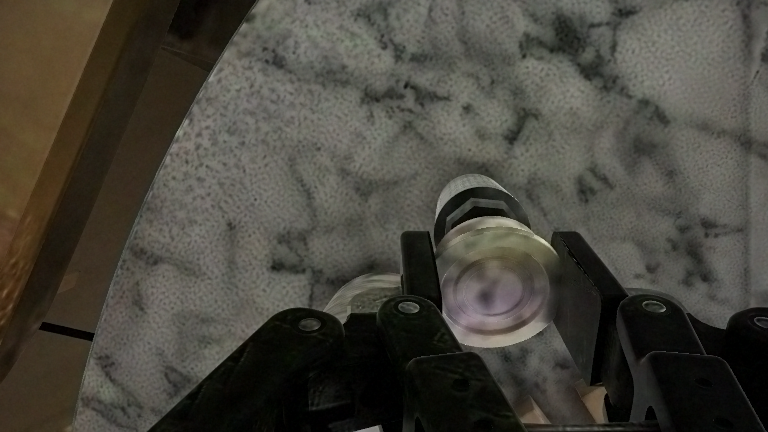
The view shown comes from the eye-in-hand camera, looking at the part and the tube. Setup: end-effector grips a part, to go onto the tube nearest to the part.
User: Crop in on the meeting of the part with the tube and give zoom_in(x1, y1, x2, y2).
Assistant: zoom_in(400, 150, 580, 330)
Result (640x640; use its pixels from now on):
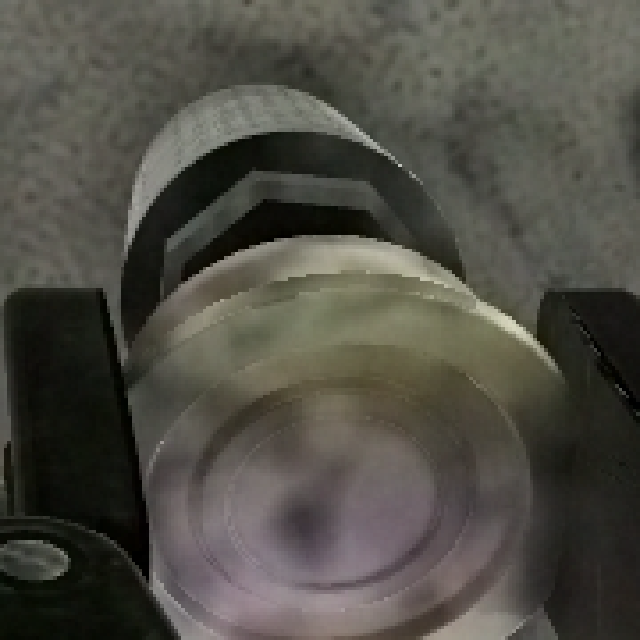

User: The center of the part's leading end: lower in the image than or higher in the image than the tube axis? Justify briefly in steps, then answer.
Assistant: Leading end at (311,401), tube at (301,326)
Gap along the axis ≈ 12.0 mm
Pushed straight on, it lands at (301,373)
Its miss has a component of 46.6 px toward the bottom of the picture
Scale that way ≈ 12.69 px/mm
Offset = 46.6 / 12.69 = 3.7 mm
Answer: Lower

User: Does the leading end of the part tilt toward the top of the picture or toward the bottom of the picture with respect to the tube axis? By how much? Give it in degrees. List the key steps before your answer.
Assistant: Leading end at (311,401)
10 mm back along its center line: (329,483)
If it were straight, that would be at (320,428)
The difference has a component of 57.4 px toward the bottom of the picture
At about 14.26 px/mm, that's 57.4 / 14.26 = 4.0 mm
Its rear end leans asin(4.0 / 10) = 24° that way, so its leading end points toward the top of the picture
Answer: Up, 24°

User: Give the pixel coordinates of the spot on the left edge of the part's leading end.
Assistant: (113,407)

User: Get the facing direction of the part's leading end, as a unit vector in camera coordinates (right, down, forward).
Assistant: [0.01, -0.51, 0.86]

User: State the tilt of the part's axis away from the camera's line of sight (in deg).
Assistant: 35°
